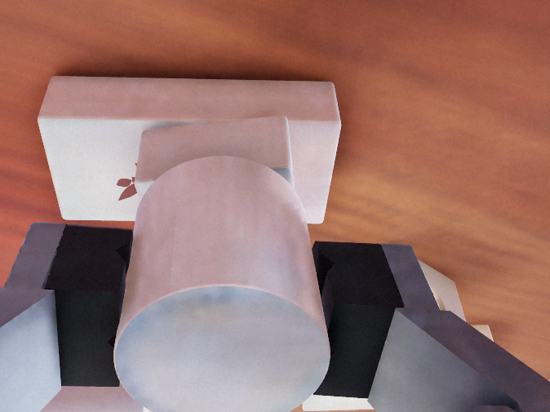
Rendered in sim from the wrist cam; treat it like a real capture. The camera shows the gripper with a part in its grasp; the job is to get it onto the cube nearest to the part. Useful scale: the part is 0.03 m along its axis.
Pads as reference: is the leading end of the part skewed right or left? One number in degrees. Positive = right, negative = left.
0
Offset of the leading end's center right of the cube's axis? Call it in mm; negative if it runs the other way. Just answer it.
0
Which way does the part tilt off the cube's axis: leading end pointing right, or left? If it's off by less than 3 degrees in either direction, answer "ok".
ok
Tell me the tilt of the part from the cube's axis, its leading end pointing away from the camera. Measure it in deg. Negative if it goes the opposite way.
10
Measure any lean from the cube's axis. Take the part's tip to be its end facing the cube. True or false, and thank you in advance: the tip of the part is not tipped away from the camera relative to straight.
False
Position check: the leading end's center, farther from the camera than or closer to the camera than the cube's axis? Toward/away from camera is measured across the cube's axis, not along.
closer
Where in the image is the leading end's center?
(220, 227)
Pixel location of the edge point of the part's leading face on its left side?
(135, 226)
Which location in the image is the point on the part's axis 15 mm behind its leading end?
(221, 287)
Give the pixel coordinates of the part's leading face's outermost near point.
(221, 154)
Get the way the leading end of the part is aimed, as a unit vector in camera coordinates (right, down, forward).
[-0.03, -0.59, 0.81]
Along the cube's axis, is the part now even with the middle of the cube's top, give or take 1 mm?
no
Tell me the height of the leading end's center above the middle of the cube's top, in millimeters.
12
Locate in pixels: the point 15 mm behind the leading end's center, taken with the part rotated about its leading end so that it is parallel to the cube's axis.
(219, 299)
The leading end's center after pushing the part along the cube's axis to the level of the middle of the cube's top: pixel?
(221, 177)
